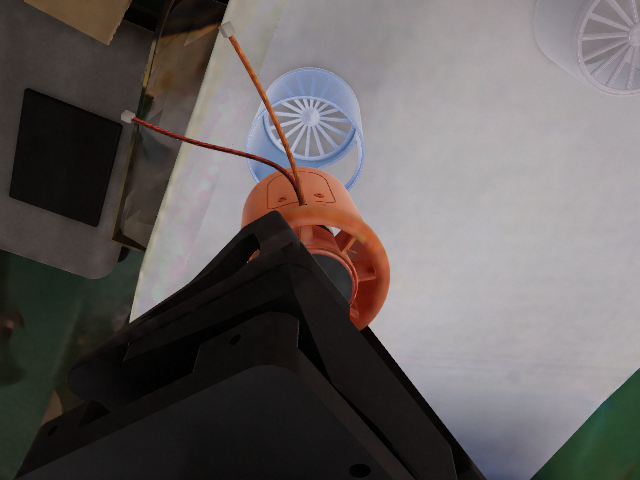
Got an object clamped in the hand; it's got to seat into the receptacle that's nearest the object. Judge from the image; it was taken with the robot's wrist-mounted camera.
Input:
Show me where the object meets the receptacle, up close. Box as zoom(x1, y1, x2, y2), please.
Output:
zoom(160, 50, 460, 350)
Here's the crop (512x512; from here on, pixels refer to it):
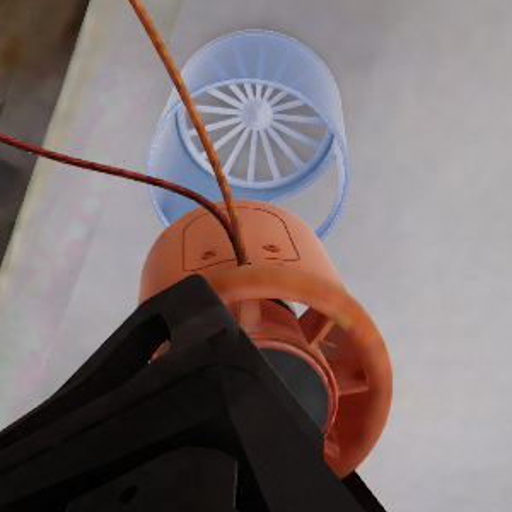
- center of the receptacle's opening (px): (247, 178)
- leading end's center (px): (236, 289)
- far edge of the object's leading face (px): (227, 373)
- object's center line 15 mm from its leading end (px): (241, 315)
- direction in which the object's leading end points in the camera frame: [-0.11, -0.45, 0.89]
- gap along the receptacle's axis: 30.6 mm
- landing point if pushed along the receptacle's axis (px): (243, 236)

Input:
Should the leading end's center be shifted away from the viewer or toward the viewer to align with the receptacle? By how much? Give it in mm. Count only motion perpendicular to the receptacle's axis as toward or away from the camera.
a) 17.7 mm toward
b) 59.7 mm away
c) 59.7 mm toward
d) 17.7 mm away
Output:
a

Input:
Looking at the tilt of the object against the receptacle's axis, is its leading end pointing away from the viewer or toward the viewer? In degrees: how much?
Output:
away, 5°

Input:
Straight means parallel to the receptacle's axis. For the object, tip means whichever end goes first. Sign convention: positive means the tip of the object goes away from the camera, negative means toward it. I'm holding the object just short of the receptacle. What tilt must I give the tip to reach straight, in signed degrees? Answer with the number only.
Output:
-5
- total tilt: 9°
